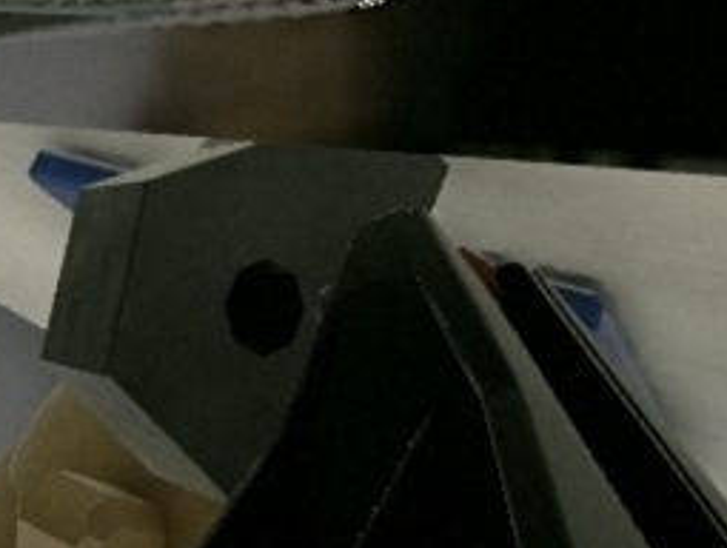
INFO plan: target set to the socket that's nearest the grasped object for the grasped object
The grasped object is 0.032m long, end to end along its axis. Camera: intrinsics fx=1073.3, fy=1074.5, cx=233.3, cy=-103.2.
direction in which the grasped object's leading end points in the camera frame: [-0.49, 0.34, 0.81]
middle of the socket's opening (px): (265, 306)
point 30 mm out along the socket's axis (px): (387, 317)
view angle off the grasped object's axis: 33°
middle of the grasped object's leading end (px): (319, 310)

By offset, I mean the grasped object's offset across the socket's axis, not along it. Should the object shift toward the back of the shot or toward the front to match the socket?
Toward the front

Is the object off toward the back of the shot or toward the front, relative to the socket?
Toward the back
